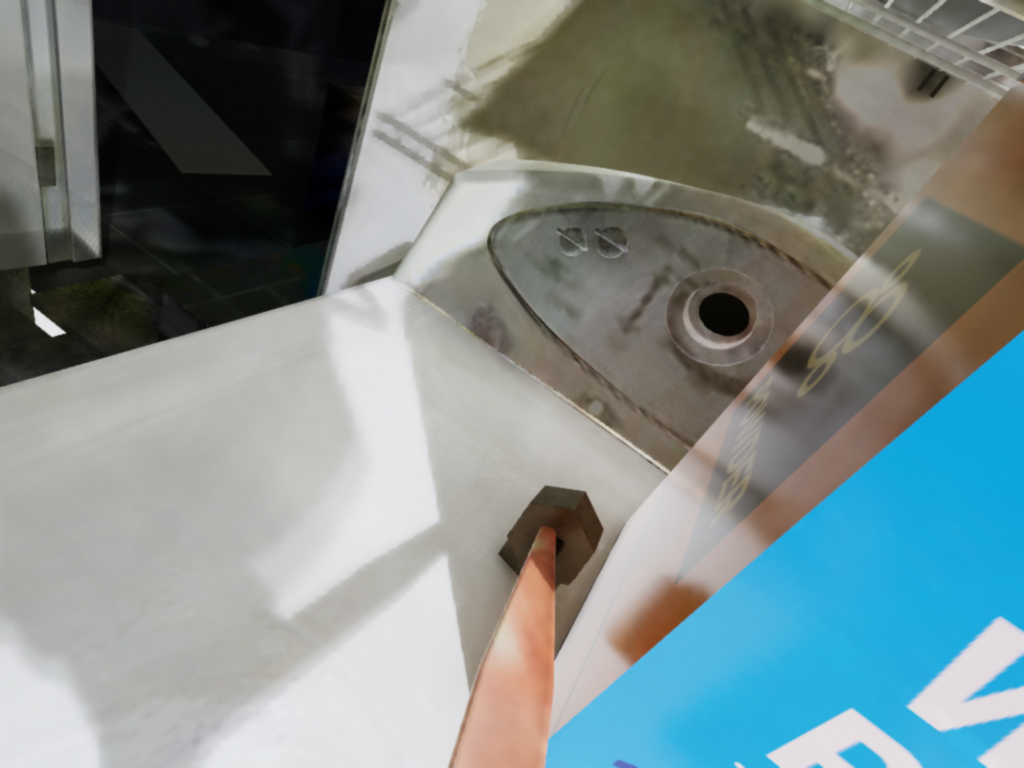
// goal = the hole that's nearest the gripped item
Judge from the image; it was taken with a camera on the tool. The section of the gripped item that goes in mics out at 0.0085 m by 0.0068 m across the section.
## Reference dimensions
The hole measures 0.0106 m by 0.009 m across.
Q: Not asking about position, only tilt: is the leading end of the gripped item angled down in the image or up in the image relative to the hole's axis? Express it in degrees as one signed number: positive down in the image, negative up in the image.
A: -3
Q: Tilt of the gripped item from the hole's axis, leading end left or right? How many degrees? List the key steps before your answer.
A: Leading end at (546, 533)
50 mm back along its center line: (530, 606)
If it were straight, that would be at (506, 595)
The difference has a component of 24.4 px right
At about 3.31 px/mm, that's 24.4 / 3.31 = 7.4 mm
Its back end leans asin(7.4 / 50) = 9° that way, so its leading end points left
Answer: left, 9°
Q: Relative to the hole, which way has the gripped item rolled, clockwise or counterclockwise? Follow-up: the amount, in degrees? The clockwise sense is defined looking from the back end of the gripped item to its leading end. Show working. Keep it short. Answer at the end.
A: Across its leading end, its midline runs from (539, 531) to (553, 536)
Matched to the hole, that would run from (540, 529) to (553, 538)
So it's rolled about 15° counterclockwise
Answer: counterclockwise, 15°
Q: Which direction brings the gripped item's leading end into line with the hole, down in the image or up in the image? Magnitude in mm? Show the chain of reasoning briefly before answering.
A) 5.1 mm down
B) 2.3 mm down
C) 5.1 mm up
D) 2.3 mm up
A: Leading end at (546, 533), hole at (549, 544)
Gap along the axis ≈ 2.3 mm
Pushed straight in, it lands at (548, 531)
Its miss has a component of 12.6 px up in the image
Scale that way ≈ 2.49 px/mm
Offset = 12.6 / 2.49 = 5.1 mm
Answer: A
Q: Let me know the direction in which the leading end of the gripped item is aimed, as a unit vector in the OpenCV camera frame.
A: [0.16, -0.14, 0.98]
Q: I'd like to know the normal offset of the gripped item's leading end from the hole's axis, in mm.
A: 5.1 mm
